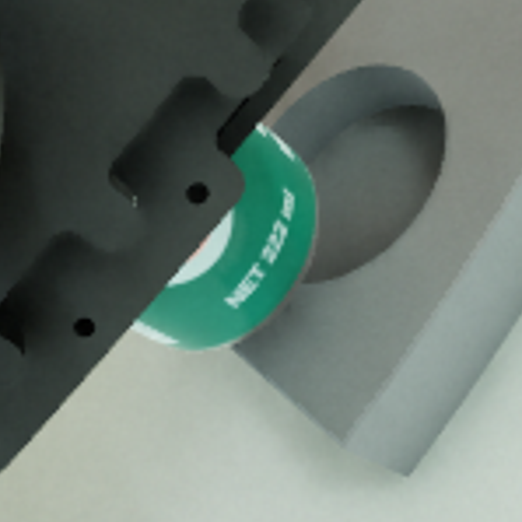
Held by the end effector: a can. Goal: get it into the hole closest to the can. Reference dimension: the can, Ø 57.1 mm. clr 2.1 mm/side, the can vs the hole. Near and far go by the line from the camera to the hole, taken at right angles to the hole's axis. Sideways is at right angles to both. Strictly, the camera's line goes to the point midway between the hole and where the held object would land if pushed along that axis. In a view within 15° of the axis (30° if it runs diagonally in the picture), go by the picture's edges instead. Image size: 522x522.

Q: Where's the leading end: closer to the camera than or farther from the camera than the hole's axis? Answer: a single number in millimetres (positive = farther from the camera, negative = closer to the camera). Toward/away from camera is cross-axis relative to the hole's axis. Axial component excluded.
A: 7.2

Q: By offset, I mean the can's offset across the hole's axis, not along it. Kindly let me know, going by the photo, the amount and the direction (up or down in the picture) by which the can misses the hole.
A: Down, 31.4 mm

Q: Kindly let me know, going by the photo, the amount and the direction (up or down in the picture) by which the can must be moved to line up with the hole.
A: Up, 31.4 mm

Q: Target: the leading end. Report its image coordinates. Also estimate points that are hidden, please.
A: (239, 255)

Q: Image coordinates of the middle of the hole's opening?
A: (335, 167)

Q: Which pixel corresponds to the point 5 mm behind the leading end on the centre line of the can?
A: (227, 246)

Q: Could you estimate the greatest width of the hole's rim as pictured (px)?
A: 250 px

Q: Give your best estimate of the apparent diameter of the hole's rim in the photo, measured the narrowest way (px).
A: 169 px

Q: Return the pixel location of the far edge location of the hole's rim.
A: (271, 127)

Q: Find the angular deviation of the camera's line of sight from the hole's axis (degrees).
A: 47.9°

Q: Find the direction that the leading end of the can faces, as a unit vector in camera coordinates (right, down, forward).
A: [0.69, 0.47, 0.56]

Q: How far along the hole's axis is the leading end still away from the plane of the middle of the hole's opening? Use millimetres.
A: 1.0 mm

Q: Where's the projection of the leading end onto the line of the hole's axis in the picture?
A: (332, 165)

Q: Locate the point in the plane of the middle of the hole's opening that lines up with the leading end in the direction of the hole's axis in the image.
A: (242, 256)
